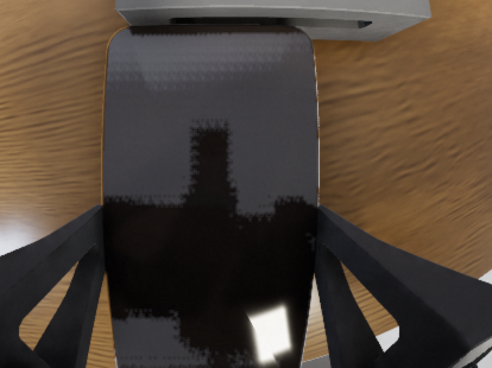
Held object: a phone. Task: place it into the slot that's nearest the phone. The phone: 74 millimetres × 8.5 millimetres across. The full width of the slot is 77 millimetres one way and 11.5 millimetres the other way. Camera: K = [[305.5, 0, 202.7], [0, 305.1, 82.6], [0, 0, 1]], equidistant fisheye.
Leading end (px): (210, 26)
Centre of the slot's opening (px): (275, 21)
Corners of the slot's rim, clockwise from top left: (167, 17), (375, 21), (361, 29), (172, 26)
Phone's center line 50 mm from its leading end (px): (210, 169)
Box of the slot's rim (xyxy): [167, 17, 375, 29]
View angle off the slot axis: 74 degrees
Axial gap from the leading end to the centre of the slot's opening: 1.9 mm
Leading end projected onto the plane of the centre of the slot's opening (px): (210, 21)
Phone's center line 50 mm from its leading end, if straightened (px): (211, 167)
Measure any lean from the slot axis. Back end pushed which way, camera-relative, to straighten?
Away from the camera.
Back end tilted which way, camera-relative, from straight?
Toward the camera.
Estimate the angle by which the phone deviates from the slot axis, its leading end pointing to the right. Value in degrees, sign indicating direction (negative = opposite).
0
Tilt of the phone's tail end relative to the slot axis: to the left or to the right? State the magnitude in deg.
0 degrees
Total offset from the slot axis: 23.9 mm
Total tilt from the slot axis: 6 degrees
